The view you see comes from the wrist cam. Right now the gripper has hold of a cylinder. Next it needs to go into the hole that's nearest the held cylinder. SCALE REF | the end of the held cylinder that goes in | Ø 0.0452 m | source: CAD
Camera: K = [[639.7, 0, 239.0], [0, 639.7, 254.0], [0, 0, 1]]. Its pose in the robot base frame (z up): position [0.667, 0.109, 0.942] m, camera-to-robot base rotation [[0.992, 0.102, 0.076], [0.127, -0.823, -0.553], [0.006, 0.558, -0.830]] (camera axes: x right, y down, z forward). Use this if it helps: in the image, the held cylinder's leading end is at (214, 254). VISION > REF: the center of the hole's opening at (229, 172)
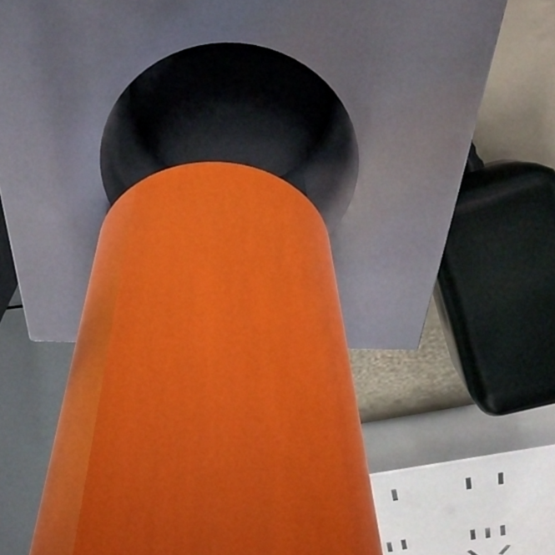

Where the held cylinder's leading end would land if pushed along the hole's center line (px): (215, 240)
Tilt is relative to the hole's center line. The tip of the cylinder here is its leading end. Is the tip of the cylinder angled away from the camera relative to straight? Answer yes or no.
no
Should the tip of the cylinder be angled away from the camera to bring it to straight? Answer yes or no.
yes
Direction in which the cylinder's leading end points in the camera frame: [-0.01, -0.69, 0.73]
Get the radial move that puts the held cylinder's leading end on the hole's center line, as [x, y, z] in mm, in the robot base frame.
[1.0, 15.8, 0.0]
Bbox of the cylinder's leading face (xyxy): [99, 160, 329, 327]
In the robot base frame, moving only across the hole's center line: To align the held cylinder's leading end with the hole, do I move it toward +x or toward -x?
+x
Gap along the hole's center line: 5.0 mm
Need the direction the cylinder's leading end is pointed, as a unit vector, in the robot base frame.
[-0.03, 0.16, -0.99]
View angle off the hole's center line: 27°
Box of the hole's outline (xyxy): [102, 41, 359, 276]
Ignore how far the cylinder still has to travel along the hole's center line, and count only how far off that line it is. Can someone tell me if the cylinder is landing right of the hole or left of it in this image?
It's landing left of it.
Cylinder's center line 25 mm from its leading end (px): (212, 354)
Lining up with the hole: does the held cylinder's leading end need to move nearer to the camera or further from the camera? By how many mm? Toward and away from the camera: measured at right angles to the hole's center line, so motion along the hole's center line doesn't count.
15.6 mm nearer
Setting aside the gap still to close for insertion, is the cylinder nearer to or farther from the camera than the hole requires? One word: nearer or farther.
farther
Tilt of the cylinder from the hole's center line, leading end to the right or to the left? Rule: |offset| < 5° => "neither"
neither
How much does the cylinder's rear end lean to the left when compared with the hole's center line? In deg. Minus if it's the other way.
-1
